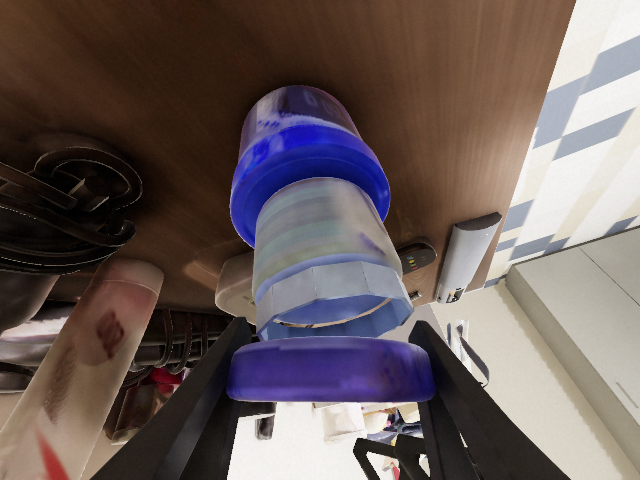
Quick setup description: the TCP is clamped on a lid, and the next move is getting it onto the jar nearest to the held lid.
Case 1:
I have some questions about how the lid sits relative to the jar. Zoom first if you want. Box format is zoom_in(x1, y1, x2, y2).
zoom_in(200, 140, 540, 480)
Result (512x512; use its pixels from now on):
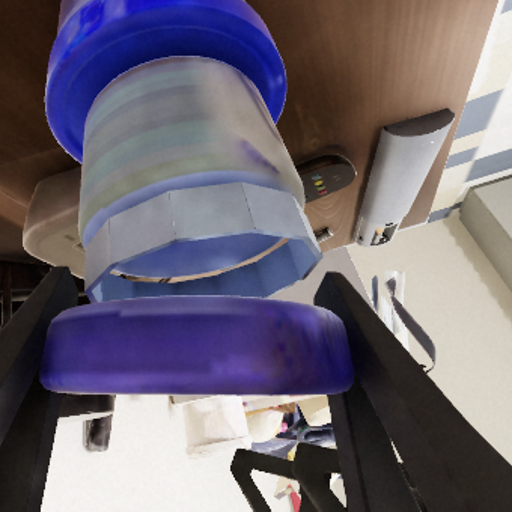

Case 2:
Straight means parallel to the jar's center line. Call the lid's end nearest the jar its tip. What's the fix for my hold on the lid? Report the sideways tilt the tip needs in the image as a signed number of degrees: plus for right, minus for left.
-10.0°

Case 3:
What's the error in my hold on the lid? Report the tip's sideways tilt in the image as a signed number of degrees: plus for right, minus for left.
10.0°

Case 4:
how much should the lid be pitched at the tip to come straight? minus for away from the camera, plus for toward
-6.2°

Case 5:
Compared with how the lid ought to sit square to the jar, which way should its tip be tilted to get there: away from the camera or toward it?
Away from the camera

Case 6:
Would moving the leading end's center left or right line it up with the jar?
Right

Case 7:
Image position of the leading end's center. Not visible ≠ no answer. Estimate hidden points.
(196, 316)

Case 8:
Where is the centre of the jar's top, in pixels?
(205, 284)

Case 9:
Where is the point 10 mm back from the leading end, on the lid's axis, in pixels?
(196, 370)

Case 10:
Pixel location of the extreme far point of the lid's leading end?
(202, 329)

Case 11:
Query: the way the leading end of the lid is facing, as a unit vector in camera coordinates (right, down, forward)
[0.02, -0.85, 0.53]

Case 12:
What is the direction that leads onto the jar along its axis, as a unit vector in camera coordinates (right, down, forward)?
[-0.15, -0.77, 0.62]

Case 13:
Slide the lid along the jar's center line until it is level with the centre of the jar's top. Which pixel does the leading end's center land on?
(191, 286)
